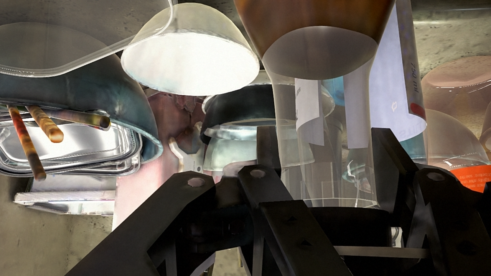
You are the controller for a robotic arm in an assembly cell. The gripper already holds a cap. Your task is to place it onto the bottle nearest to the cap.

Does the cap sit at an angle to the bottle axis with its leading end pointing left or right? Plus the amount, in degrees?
Right, 1.2 degrees
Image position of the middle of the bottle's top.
(327, 205)
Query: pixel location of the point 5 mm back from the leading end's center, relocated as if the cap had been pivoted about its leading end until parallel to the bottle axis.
(330, 227)
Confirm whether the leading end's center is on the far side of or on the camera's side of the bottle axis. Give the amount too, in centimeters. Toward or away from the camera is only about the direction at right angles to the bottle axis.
Can't tell exactly from this view: somewhere between 0.8 cm to the camera's side and 0.5 cm to the far side. I'd look again from closer, or from another side.
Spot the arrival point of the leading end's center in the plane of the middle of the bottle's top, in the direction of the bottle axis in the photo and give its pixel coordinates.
(328, 203)
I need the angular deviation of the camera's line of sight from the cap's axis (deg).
84.2 degrees
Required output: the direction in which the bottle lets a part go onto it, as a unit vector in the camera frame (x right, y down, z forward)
[0.00, -0.96, 0.29]
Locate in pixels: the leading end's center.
(329, 213)
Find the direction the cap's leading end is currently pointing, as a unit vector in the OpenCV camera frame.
[0.02, -0.96, 0.27]
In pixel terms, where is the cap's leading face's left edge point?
(271, 213)
